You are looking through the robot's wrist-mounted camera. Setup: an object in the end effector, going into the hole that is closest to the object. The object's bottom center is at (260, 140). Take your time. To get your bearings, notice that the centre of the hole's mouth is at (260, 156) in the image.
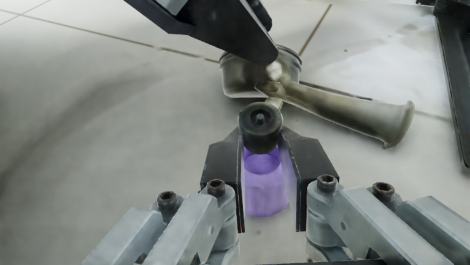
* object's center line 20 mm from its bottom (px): (260, 116)
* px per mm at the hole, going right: 1.8
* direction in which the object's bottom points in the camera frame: [0.07, 0.57, 0.82]
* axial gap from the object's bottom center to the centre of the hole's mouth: 17.1 mm
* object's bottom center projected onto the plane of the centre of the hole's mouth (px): (260, 160)

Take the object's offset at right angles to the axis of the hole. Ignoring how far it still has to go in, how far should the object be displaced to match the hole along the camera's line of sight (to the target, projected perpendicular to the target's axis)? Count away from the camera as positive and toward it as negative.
+2.6 mm

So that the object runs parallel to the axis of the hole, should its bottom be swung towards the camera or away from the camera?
towards

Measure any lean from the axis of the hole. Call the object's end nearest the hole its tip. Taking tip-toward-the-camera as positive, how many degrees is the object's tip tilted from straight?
-7 degrees
